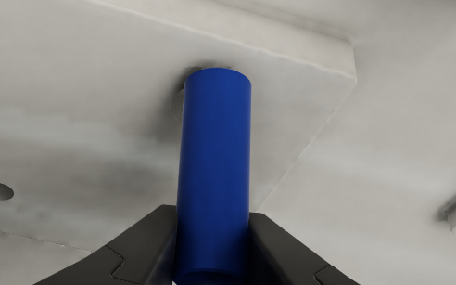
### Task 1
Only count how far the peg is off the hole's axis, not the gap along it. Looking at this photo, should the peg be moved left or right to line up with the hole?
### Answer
It should be moved left.
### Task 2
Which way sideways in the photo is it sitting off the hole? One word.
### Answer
right
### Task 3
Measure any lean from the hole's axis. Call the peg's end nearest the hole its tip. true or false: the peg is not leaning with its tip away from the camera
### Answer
true
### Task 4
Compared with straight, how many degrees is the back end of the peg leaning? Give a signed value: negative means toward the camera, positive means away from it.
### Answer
+11°
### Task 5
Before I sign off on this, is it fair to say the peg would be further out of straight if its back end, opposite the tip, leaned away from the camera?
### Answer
Yes
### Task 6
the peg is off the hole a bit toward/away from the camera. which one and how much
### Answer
toward, 10.9 mm
